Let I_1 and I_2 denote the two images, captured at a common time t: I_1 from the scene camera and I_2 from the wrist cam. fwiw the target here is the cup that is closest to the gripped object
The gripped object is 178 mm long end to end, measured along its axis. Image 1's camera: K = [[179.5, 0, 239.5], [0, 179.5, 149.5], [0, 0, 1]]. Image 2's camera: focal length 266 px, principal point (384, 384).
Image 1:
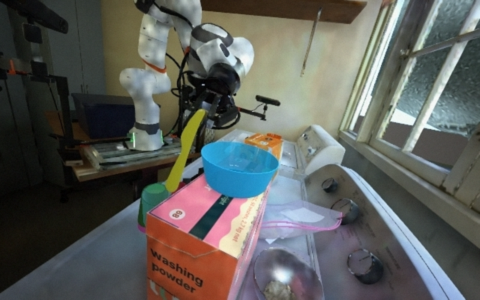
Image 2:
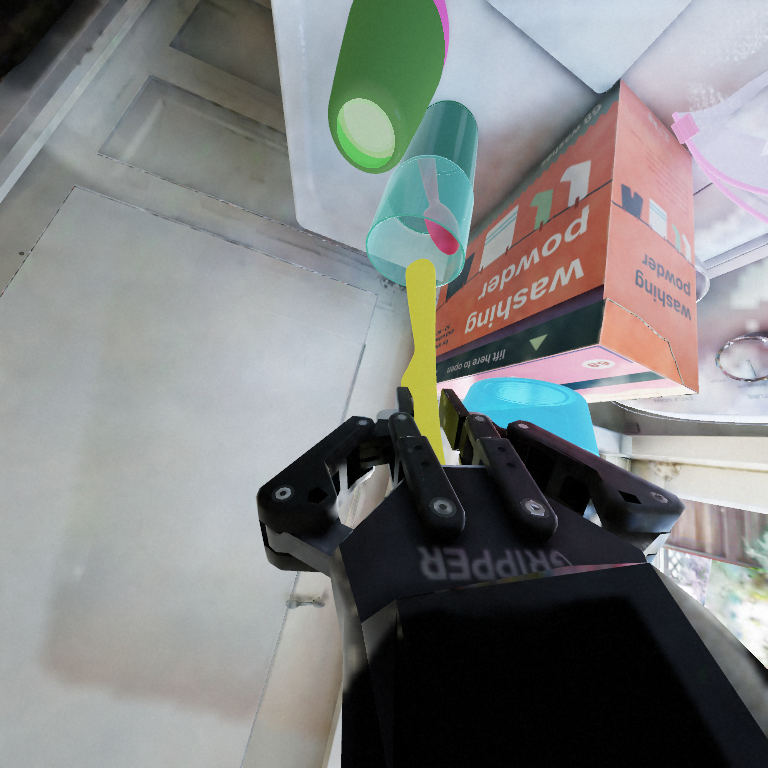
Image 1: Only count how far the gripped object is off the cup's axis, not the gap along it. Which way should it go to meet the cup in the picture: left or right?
Left
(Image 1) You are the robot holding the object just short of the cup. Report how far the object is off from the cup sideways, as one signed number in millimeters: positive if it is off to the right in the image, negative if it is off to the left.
+7.6 mm
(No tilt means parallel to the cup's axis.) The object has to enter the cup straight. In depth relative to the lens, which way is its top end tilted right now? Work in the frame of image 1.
Away from the lens
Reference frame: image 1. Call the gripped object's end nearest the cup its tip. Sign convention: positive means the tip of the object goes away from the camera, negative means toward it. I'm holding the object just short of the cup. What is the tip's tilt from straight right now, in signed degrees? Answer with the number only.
-6
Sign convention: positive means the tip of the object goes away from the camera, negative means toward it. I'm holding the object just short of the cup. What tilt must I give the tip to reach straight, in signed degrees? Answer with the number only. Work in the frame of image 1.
6
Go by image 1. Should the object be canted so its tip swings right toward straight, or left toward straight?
Right
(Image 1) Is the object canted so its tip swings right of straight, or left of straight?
Left
